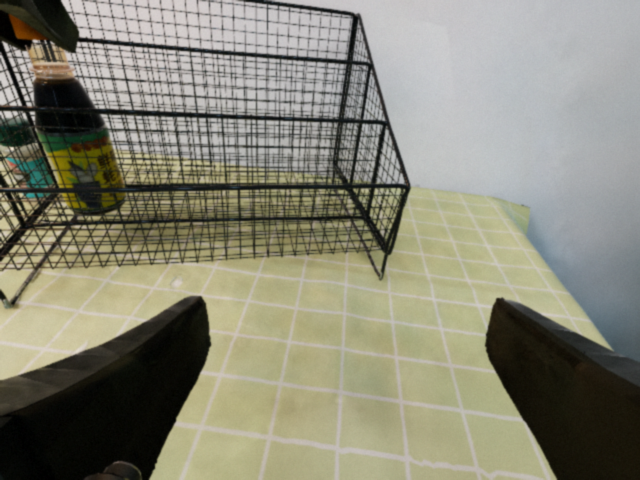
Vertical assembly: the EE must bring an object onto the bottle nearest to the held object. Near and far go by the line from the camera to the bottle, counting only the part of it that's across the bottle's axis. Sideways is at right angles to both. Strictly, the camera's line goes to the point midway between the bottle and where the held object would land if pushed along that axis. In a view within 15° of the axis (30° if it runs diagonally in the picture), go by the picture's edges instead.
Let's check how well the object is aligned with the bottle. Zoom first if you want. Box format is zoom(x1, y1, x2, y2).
zoom(0, 0, 100, 100)
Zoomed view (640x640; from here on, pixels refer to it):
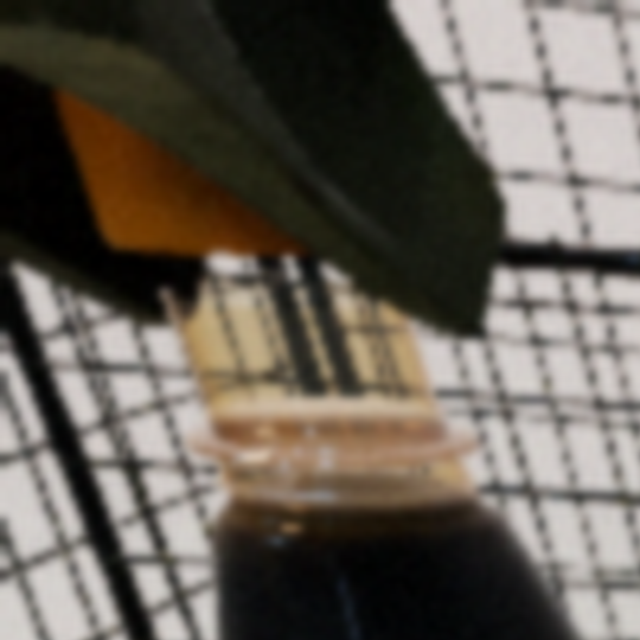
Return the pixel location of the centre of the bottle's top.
(327, 414)
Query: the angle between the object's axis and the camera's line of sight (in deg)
86
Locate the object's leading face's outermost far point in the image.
(264, 235)
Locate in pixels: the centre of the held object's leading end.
(267, 245)
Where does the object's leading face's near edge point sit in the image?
(271, 256)
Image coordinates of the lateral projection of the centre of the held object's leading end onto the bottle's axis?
(267, 239)
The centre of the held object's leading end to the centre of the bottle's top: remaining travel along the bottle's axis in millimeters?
20 mm
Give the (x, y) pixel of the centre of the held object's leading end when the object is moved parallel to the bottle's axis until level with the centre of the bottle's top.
(329, 422)
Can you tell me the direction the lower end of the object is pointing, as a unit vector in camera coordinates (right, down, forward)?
[-0.05, 0.82, 0.57]
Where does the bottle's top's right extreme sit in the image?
(446, 414)
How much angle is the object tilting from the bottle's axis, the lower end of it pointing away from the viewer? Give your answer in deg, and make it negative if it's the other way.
-3
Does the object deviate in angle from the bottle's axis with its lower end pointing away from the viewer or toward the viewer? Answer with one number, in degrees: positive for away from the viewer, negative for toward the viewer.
-3
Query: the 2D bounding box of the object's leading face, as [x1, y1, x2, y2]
[107, 235, 418, 256]
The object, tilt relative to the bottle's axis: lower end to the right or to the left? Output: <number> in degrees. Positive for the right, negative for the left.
1
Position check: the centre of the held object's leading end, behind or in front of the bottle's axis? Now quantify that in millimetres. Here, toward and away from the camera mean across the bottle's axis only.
Hard to tell from this view: probably between 15 mm in front and 3 mm behind. I'd look again from closer, or from another side.
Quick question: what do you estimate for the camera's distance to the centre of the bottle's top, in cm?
38.9 cm
